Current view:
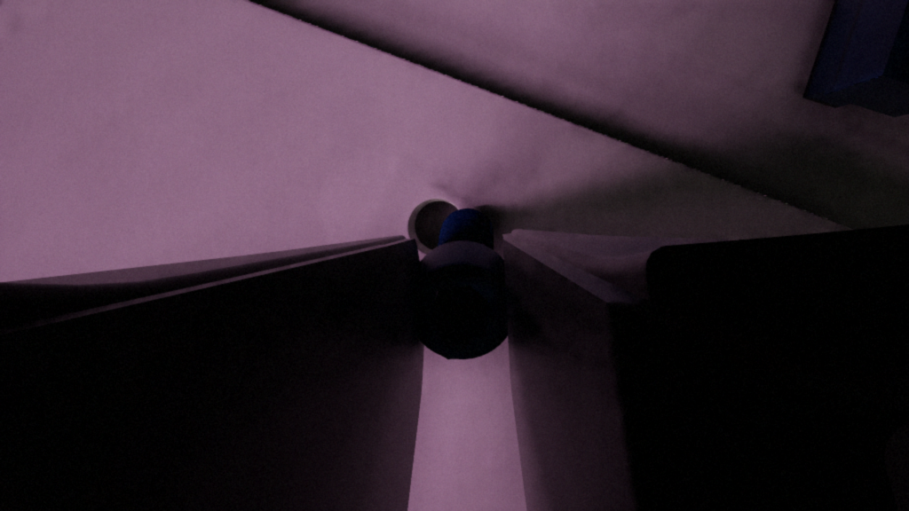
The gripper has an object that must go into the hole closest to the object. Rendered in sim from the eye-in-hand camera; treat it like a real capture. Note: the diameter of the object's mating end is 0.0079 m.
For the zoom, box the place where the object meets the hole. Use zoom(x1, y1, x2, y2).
zoom(320, 110, 550, 340)
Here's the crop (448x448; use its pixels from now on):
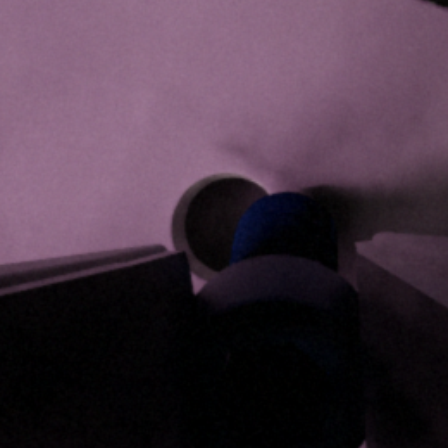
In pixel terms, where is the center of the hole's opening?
[227, 228]
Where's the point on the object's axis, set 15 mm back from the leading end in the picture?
[280, 312]
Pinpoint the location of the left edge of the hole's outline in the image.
[172, 228]
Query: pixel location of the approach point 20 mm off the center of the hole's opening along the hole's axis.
[215, 234]
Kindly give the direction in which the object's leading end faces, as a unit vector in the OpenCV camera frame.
[0.04, -0.36, 0.93]
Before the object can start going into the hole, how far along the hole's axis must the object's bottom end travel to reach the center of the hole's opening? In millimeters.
Hard to tell from nearly end-on: probably 0 to 6 mm. A side view would help.
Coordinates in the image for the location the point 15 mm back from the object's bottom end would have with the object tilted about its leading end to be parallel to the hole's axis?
[287, 244]
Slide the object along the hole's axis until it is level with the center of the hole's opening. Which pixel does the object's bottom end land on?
[286, 237]
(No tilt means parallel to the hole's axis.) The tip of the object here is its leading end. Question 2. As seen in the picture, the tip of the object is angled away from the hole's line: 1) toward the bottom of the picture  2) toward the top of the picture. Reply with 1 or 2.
2
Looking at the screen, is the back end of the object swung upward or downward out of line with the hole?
downward
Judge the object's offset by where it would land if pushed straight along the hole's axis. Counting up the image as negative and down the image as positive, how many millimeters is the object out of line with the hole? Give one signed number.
+1 mm
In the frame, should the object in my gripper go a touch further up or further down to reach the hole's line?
up
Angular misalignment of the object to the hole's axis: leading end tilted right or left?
Right
